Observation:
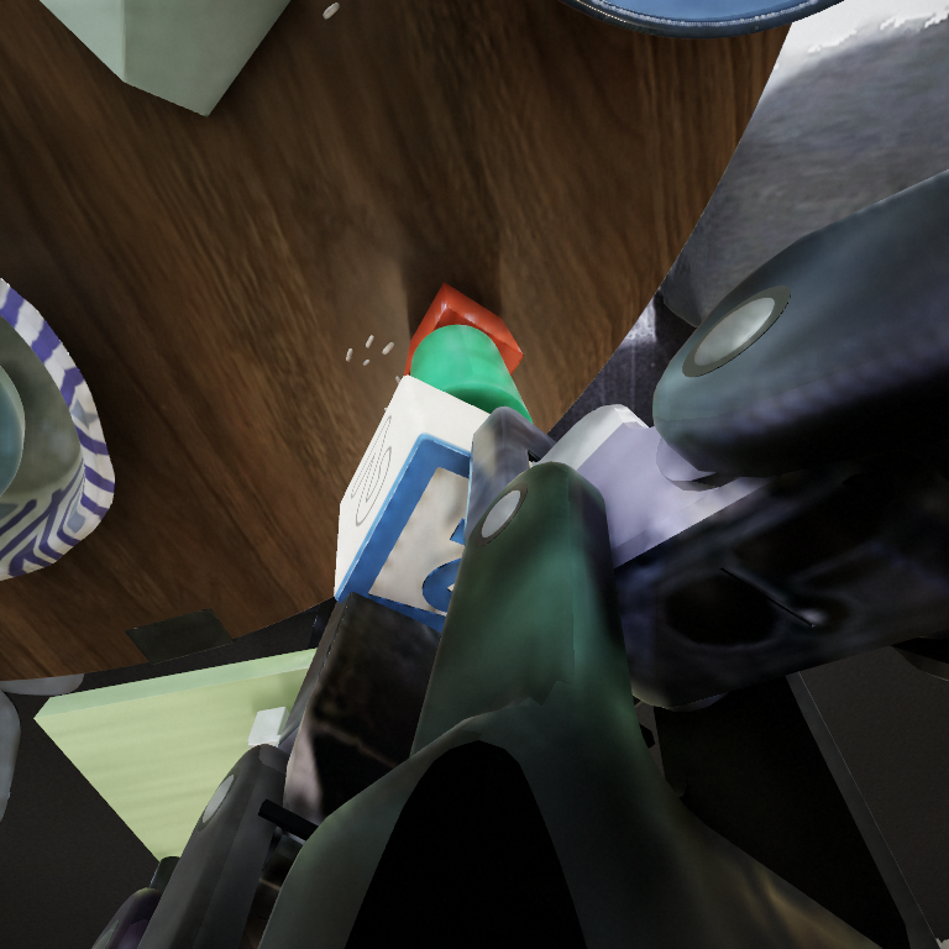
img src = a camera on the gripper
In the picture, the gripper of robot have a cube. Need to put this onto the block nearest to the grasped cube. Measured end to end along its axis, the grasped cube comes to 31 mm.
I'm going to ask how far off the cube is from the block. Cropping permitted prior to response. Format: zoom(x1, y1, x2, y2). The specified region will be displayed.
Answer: zoom(250, 320, 550, 620)
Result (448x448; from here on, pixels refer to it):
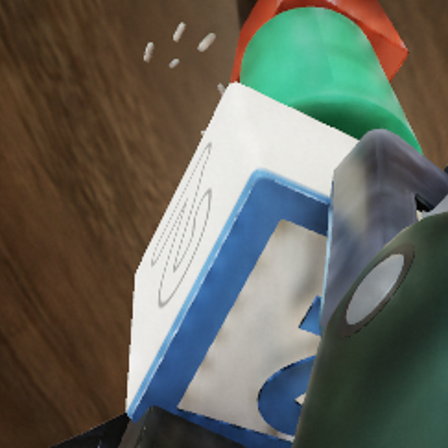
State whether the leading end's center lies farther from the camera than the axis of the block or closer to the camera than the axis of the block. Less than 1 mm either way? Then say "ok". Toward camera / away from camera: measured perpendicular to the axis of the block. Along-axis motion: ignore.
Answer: farther
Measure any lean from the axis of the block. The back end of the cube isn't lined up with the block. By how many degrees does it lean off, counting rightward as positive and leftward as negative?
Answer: +7°
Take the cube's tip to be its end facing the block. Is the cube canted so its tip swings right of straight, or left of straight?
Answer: Left
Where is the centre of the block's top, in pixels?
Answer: (329, 194)
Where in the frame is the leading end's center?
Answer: (282, 223)
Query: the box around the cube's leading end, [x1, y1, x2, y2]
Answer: [133, 77, 429, 343]
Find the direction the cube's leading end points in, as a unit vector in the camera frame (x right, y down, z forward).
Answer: [-0.20, -0.44, 0.88]
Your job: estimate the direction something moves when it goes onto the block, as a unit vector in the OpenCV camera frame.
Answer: [-0.07, -0.46, 0.89]
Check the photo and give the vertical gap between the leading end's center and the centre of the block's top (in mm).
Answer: 4.9 mm
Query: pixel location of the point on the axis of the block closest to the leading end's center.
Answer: (331, 209)
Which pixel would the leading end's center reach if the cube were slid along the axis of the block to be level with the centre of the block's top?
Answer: (282, 208)
